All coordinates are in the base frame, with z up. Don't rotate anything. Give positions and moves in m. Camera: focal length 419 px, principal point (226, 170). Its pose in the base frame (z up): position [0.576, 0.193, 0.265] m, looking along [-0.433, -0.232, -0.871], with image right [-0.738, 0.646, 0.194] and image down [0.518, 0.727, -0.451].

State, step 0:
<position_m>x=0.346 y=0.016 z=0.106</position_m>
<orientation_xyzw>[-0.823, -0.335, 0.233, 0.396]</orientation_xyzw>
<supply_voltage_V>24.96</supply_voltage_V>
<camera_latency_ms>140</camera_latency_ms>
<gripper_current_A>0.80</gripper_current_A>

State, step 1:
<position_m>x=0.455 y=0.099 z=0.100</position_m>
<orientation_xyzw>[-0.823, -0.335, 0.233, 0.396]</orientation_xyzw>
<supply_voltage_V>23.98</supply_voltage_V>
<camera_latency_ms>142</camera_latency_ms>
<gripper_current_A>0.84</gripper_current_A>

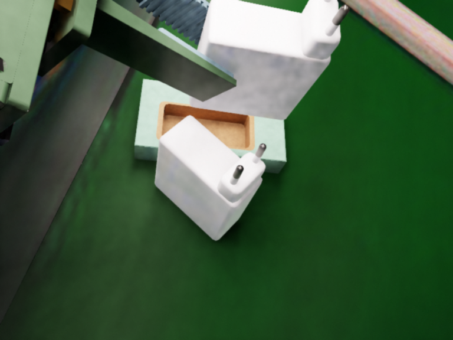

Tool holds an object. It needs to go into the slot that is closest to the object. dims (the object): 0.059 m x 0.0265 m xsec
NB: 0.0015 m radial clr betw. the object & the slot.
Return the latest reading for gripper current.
0.84 A
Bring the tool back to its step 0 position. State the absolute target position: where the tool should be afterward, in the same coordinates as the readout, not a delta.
x=0.346 y=0.016 z=0.106
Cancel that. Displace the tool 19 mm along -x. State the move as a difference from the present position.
x=-0.019 y=0.000 z=0.000
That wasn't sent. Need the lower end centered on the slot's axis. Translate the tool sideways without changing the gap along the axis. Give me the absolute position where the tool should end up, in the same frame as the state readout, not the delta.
x=0.457 y=0.084 z=0.100
